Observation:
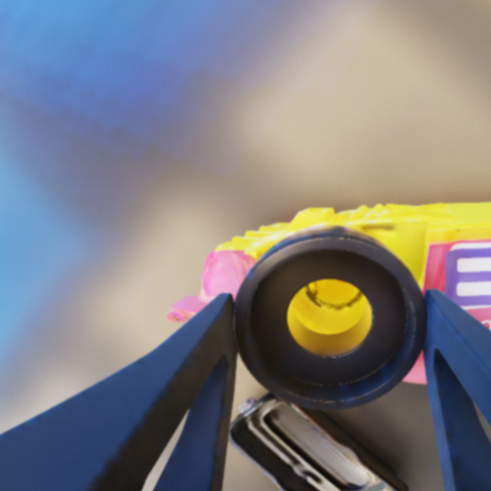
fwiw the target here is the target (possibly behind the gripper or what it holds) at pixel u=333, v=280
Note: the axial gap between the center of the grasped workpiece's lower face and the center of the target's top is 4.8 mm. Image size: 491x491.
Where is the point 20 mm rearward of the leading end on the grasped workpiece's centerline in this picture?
[329, 326]
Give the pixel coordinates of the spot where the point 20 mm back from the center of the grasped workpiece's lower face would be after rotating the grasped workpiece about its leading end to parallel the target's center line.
[313, 323]
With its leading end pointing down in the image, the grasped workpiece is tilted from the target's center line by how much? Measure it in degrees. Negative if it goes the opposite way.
-1
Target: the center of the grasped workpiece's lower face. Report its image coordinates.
[329, 300]
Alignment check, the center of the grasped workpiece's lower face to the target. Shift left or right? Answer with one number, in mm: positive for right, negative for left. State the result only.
+0.3
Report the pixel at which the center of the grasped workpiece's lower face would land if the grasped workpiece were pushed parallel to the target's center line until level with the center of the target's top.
[332, 295]
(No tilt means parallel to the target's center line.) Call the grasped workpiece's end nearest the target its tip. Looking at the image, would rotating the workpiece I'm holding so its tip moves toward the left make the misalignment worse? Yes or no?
Yes
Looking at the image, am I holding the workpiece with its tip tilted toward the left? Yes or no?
Yes
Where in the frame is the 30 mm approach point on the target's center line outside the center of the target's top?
[310, 312]
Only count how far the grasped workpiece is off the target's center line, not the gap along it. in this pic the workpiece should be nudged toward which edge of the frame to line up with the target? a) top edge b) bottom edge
a
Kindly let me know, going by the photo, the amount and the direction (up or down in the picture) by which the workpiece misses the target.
Down, 4.8 mm
